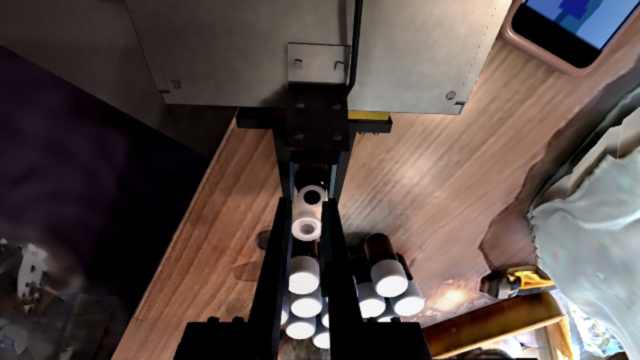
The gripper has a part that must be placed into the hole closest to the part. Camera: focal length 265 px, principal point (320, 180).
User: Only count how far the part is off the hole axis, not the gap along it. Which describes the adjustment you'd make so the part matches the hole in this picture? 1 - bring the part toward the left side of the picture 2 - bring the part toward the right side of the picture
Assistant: 2
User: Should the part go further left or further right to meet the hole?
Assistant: right
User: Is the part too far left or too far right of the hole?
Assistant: left
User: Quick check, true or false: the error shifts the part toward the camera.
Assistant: True
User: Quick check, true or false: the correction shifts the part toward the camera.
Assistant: False
